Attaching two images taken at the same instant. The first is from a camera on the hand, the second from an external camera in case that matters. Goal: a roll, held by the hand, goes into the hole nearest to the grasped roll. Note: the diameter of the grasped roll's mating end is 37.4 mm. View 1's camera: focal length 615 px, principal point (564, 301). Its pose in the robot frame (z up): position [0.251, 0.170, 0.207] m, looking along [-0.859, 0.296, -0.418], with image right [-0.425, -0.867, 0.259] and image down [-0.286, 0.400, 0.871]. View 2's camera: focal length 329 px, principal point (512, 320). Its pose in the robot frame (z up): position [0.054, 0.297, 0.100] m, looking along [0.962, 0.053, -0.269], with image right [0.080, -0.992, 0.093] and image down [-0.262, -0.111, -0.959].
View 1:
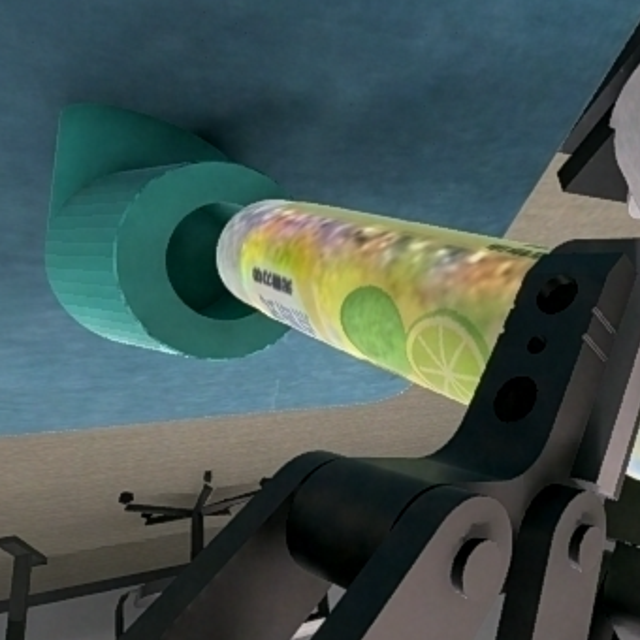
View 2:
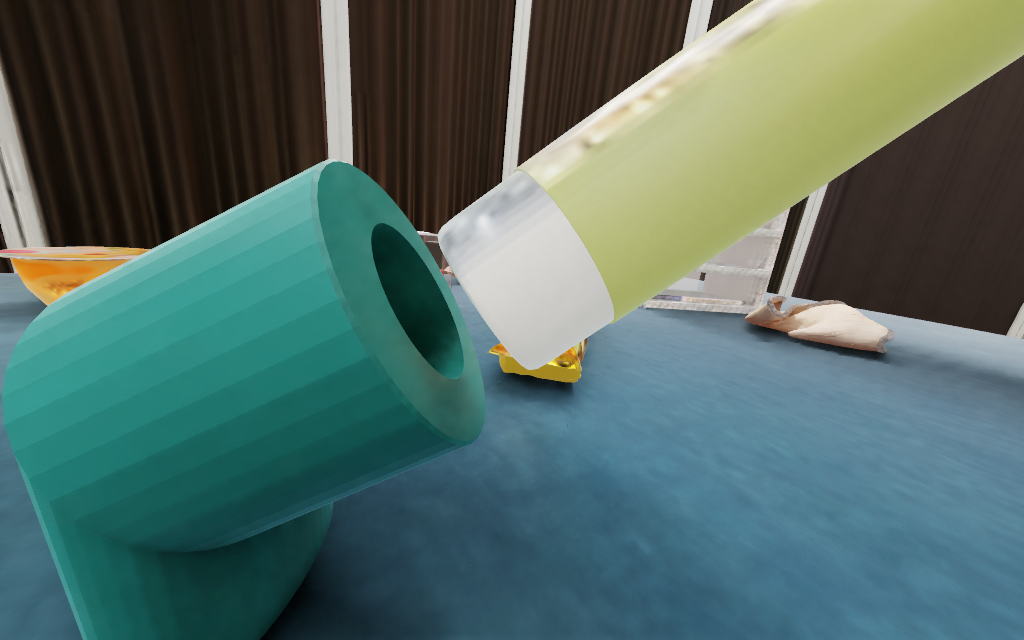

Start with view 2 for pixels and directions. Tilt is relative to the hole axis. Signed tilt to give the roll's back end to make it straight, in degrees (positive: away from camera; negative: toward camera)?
-2°
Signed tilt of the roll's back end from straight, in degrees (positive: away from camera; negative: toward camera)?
+2°
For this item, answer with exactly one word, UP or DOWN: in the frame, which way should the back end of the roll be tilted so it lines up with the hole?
DOWN
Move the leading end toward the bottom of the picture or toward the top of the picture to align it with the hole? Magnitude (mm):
5.6 mm up
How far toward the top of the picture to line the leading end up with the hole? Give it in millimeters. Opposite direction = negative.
5.6
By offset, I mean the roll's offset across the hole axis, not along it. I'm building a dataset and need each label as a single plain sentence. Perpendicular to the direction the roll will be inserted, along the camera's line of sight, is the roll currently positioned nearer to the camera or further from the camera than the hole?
It is positioned nearer to the camera.
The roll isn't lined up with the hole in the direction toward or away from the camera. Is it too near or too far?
Too near
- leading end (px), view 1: (272, 253)
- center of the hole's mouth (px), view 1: (229, 261)
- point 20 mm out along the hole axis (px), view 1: (263, 263)
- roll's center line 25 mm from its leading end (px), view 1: (310, 265)
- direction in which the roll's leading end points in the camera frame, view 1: [-0.76, -0.19, 0.63]
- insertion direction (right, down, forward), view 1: [-0.83, -0.06, 0.55]
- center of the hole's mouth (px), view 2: (425, 302)
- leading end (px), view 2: (483, 303)
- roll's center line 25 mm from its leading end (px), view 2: (581, 237)
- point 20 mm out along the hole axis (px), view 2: (503, 266)
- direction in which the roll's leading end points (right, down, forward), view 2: [-0.83, 0.55, 0.05]
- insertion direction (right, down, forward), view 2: [-0.91, 0.41, 0.08]
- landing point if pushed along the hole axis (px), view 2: (429, 328)
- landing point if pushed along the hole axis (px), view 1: (250, 253)
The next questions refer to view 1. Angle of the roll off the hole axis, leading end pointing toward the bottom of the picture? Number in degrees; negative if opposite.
-8
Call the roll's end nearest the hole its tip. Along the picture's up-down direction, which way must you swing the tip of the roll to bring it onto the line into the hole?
Downward
